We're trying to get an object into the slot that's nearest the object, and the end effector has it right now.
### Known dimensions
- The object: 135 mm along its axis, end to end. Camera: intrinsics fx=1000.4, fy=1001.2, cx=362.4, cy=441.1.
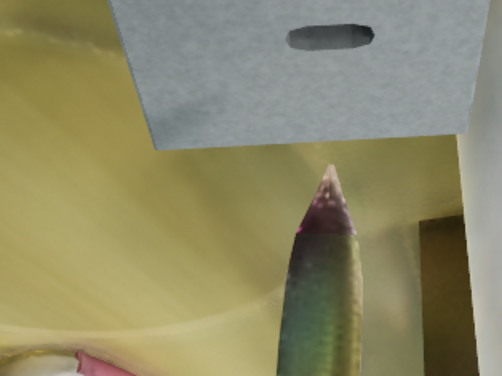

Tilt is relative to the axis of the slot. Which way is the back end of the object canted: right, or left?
It's canted left.

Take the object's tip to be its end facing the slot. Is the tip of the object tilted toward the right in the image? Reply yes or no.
yes

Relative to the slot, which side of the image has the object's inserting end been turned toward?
Right

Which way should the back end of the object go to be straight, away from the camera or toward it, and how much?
Toward the camera, 3.3 degrees.

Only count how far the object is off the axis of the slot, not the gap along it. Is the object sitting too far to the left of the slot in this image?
Yes

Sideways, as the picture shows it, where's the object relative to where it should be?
Too far left

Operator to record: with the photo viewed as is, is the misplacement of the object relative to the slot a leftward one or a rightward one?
Leftward
